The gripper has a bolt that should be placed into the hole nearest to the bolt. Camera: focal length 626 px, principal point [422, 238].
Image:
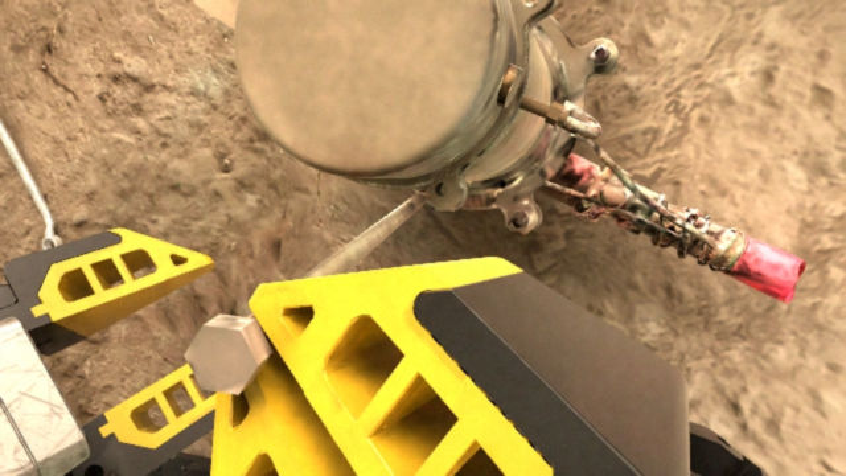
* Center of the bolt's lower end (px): [423, 196]
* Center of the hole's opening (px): [441, 189]
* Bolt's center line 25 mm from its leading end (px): [413, 204]
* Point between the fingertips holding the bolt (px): [263, 304]
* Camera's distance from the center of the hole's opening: 26.6 cm
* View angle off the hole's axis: 14°
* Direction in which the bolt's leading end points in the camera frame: [0.15, -0.19, 0.97]
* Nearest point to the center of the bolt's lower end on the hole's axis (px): [439, 190]
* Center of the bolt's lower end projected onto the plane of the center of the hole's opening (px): [426, 196]

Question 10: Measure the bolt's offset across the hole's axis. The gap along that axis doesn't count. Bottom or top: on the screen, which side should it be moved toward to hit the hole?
top

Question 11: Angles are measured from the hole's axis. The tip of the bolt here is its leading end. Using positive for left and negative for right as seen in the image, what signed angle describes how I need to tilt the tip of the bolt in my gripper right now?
-7°

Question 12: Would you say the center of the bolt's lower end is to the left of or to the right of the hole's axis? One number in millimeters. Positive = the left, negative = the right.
6.9

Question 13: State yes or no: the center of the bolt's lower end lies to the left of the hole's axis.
Yes
